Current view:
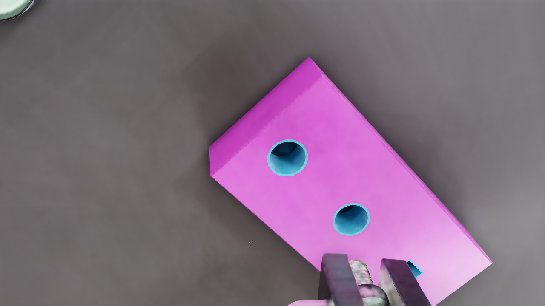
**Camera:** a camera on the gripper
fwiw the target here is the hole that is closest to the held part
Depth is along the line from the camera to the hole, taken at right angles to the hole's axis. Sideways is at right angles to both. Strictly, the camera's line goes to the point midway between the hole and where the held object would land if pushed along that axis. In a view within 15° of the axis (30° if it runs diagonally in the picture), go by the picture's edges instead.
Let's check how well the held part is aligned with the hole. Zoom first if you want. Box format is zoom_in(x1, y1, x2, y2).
zoom_in(270, 146, 430, 306)
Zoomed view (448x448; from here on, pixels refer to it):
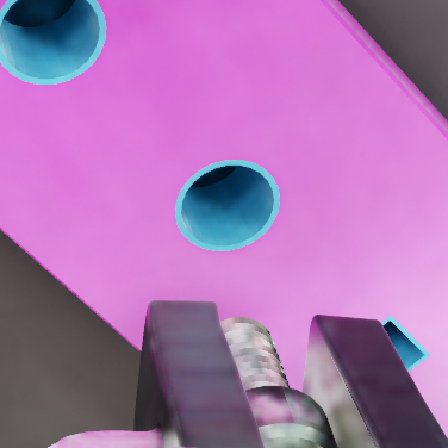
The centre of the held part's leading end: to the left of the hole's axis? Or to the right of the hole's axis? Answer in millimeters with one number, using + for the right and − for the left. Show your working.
Leading end at (237, 348), hole at (227, 206)
Gap along the axis ≈ 25.5 mm
Pushed straight in, it lands at (184, 222)
Its miss has a component of 45.7 px to the left
Scale that way ≈ 8.1 px/mm
Offset = 45.7 / 8.1 = 5.6 mm
So: -5.6
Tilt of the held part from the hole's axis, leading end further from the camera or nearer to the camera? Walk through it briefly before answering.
If it were straight, the held part would be seen about 40° from end-on
It's seen about 34° from end-on
Its rear end leans 40 - 34 = 6° nearer to the camera, so its leading end points further from the camera
So: further
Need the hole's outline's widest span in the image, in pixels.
95
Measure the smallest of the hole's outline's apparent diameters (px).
78
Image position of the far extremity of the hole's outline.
(243, 241)
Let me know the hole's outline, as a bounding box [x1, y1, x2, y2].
[181, 165, 274, 246]
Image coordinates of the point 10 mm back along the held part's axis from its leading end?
(254, 402)
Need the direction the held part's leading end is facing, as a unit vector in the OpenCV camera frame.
[-0.04, -0.36, 0.93]
